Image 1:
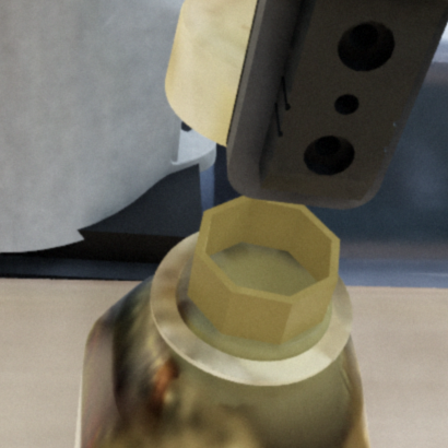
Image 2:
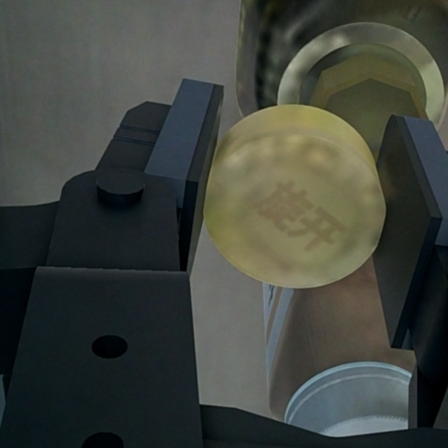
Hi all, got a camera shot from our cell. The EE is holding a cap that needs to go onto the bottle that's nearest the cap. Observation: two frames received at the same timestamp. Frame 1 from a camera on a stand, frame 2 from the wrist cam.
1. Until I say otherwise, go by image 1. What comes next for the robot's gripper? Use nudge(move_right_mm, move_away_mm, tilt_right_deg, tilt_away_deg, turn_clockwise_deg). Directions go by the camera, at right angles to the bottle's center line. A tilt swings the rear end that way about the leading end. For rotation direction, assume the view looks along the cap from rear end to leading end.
nudge(7.1, -13.8, -1, -2, 0)
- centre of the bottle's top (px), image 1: (269,245)
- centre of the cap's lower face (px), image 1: (257,100)
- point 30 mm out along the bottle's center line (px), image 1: (309,92)
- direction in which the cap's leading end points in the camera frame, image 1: [-0.23, 0.67, 0.70]
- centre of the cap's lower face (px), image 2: (292,178)
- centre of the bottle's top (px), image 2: (369,130)
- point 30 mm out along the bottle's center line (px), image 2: (388,209)
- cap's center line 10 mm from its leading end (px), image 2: (291,206)
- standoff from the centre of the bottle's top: 17.0 mm
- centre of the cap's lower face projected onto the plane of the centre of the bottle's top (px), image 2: (292,136)
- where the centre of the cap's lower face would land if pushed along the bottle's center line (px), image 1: (240,181)
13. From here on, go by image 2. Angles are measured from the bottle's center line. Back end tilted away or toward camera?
toward
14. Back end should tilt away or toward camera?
away
